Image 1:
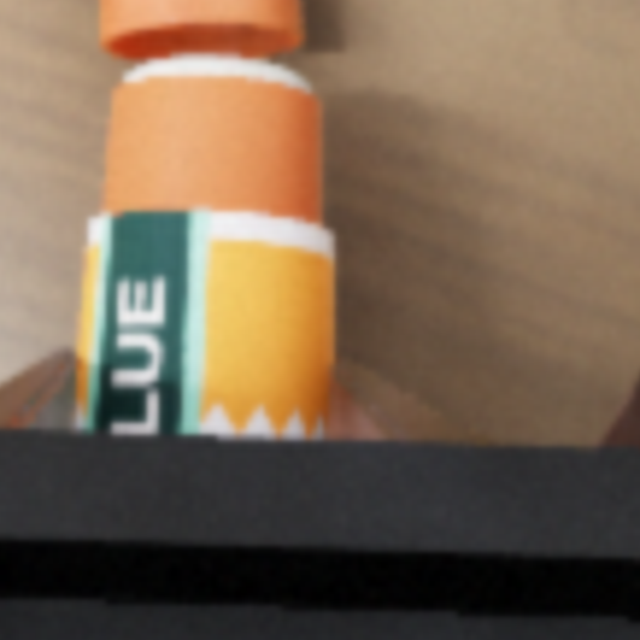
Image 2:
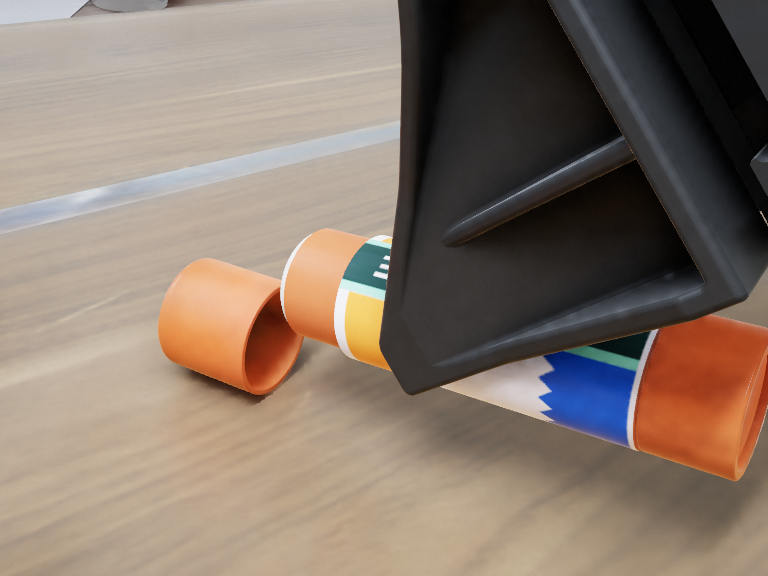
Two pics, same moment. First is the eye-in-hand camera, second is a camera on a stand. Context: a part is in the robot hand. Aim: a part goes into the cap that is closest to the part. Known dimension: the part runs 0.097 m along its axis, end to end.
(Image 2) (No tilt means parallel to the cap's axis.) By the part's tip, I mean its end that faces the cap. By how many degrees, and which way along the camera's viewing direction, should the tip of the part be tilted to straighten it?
7° toward the camera

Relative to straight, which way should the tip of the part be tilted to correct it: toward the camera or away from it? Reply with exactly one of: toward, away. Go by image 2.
toward

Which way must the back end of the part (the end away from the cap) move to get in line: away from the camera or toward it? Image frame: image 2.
Away from the camera

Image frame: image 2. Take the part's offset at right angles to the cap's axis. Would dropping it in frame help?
Yes

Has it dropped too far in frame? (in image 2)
No

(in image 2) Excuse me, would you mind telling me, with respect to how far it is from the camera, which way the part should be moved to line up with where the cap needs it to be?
Farther from the camera

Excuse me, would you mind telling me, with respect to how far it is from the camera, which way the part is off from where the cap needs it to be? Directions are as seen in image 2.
Too near the camera
